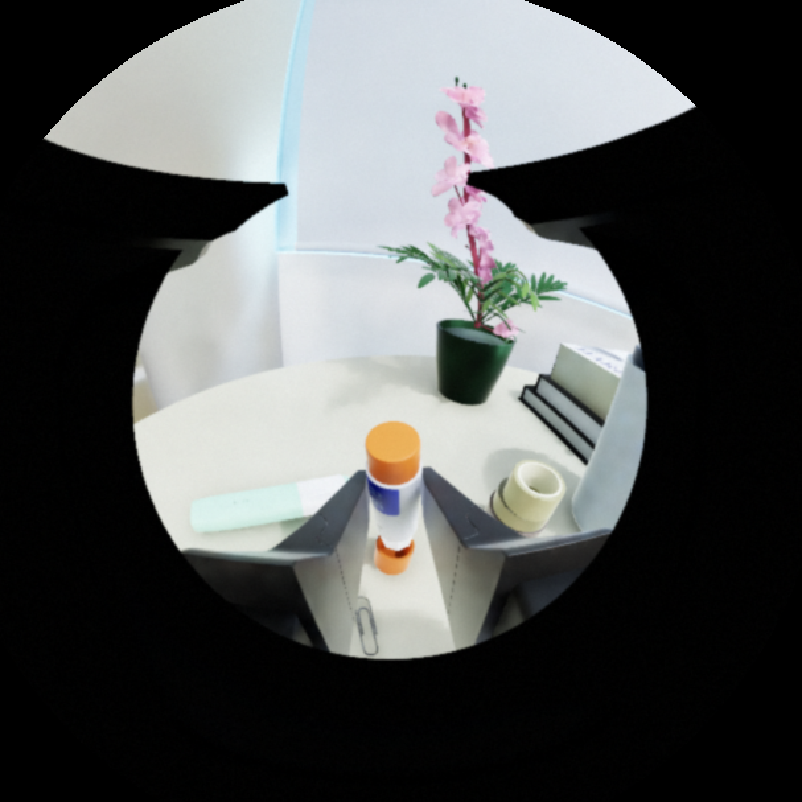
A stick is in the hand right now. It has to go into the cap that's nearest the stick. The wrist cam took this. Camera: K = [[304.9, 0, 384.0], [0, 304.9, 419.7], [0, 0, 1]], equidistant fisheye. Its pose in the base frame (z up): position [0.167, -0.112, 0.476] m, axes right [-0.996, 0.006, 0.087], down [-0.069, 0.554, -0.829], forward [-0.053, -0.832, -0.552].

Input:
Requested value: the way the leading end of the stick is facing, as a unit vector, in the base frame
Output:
[-0.14, -0.20, -0.97]

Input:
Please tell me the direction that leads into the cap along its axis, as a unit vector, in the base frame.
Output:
[0.00, 0.00, -1.00]

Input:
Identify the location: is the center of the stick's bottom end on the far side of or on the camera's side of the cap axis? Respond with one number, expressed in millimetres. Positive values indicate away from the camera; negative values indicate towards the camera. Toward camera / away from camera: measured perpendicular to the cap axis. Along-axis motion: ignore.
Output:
0

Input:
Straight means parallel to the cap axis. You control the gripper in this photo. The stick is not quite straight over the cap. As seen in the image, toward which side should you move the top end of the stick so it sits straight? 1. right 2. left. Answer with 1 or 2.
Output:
1

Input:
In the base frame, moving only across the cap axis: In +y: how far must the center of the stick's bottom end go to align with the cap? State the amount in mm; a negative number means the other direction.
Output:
0

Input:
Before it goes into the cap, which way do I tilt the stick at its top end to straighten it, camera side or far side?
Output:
Far side

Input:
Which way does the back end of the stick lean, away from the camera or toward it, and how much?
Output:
Toward the camera, 13 degrees.
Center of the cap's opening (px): (395, 544)
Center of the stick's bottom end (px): (396, 536)
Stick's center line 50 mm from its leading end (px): (394, 486)
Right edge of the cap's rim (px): (411, 547)
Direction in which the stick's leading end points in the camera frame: [0.05, 0.71, 0.71]
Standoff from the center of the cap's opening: 8 mm
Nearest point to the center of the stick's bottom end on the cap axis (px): (397, 536)
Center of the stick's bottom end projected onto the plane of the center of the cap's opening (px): (395, 544)
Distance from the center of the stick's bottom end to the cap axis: 0 mm
